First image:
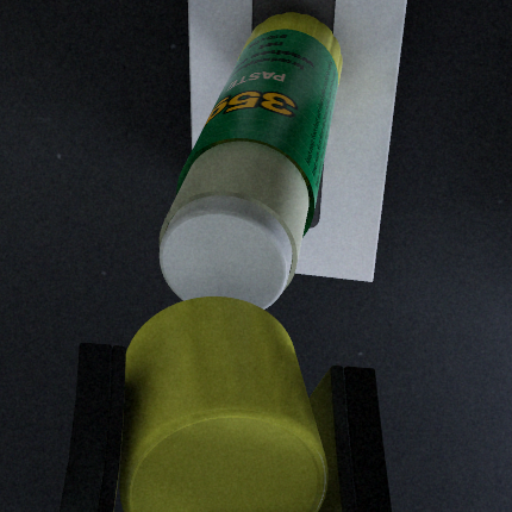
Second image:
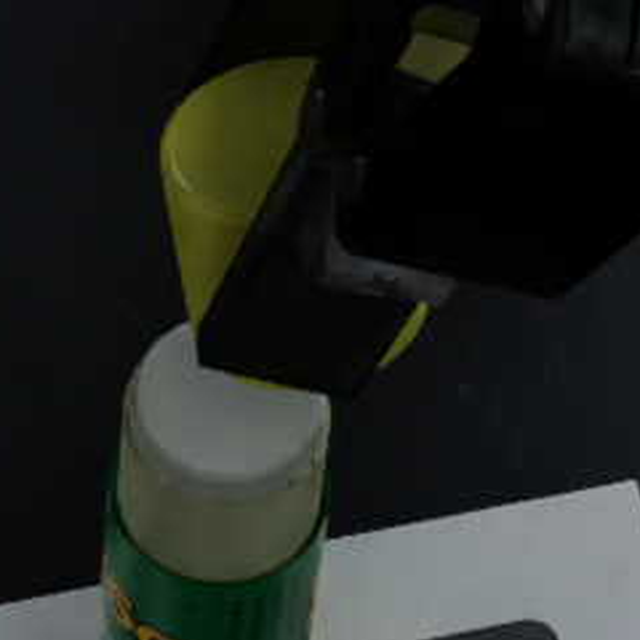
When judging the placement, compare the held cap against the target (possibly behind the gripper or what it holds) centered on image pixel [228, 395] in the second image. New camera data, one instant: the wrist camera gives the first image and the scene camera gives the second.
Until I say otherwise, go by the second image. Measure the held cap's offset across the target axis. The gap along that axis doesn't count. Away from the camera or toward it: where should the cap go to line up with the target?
Toward it

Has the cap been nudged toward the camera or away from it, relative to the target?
Away from it

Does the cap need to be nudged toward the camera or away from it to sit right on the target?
Toward it

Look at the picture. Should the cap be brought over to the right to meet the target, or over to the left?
left

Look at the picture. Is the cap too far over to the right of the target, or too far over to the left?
right

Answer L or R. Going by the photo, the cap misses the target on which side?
R

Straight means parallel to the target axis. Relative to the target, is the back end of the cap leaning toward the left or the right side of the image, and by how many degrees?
Toward the left side, 12 degrees

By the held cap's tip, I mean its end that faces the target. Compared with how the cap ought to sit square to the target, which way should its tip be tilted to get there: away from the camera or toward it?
Away from the camera
